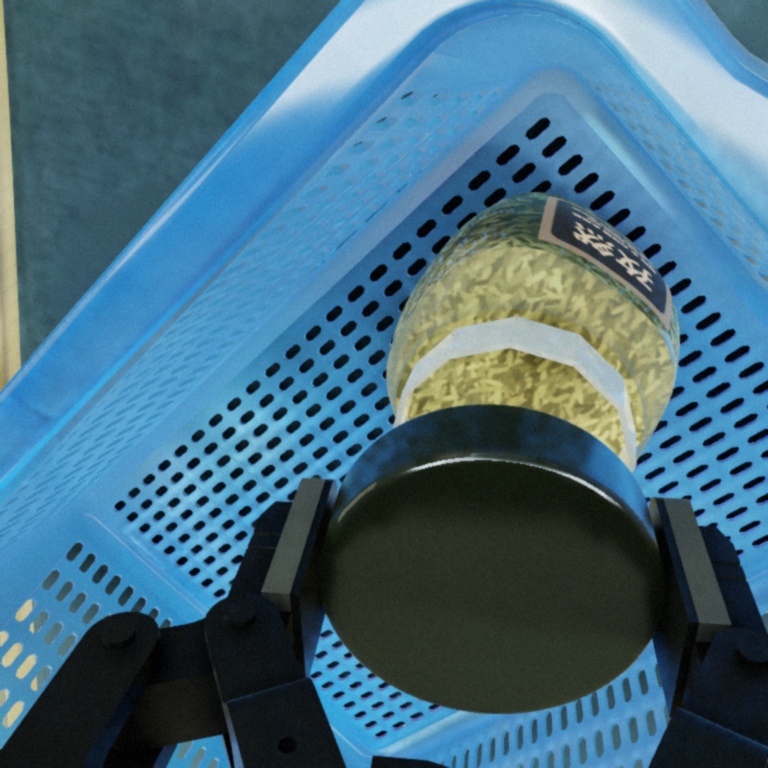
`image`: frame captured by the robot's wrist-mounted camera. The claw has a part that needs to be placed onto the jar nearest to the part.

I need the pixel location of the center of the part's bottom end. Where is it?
(488, 537)
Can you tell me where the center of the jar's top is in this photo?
(508, 453)
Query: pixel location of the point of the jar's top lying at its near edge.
(531, 345)
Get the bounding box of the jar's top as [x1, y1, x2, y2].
[391, 343, 634, 549]
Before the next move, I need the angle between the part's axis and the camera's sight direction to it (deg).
39 deg
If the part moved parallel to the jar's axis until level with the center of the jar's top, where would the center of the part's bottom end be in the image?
(506, 454)
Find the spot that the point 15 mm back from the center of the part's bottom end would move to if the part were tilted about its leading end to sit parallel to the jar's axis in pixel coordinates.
(477, 587)
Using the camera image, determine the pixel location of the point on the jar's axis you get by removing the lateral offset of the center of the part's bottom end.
(490, 535)
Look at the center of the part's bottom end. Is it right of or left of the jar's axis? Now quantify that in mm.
Left, 0.4 mm
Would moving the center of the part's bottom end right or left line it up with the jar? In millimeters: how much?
Right, 0.4 mm
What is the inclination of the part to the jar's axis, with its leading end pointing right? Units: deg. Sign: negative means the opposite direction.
-7
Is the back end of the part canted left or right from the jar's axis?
Right
